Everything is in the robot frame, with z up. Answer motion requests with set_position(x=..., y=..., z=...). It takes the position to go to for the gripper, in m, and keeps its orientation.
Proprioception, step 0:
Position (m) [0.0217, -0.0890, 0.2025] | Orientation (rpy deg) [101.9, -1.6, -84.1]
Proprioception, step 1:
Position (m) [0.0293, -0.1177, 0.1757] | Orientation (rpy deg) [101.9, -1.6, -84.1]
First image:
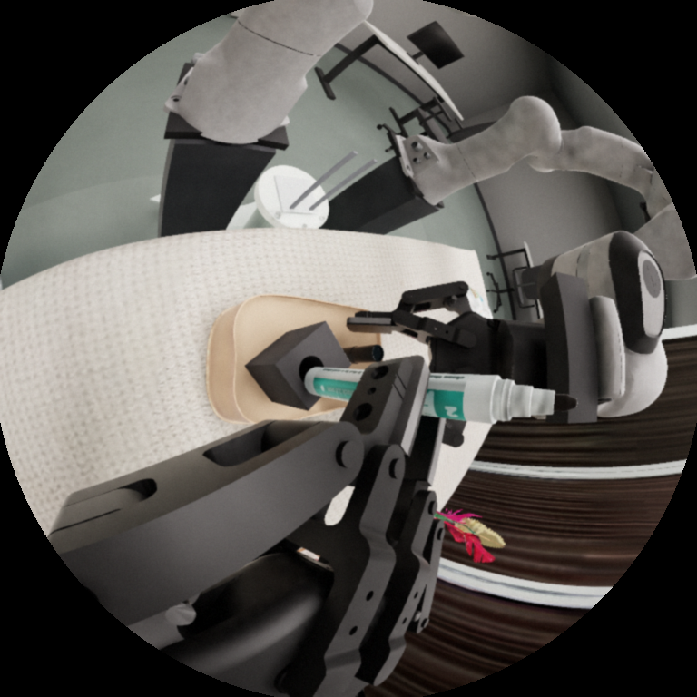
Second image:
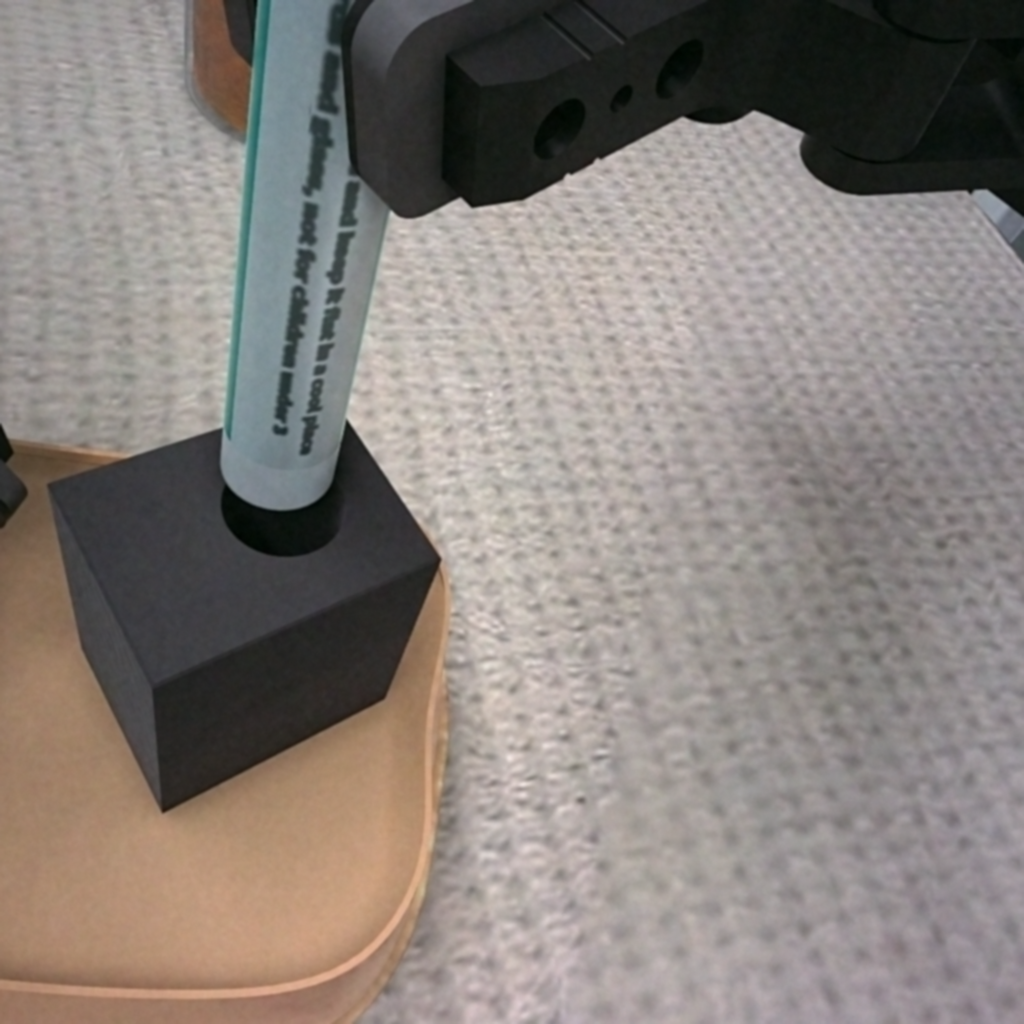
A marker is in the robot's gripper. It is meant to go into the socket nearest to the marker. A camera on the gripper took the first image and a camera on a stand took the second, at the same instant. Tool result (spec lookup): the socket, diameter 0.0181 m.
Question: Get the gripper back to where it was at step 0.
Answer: set_position(x=0.0217, y=-0.0890, z=0.2025)
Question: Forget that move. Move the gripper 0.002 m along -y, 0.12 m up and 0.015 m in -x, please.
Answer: set_position(x=0.0143, y=-0.1197, z=0.2957)
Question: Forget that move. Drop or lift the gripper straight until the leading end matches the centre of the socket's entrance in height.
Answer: set_position(x=0.0293, y=-0.1177, z=0.1749)
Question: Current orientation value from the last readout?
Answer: [101.9, -1.6, -84.1]
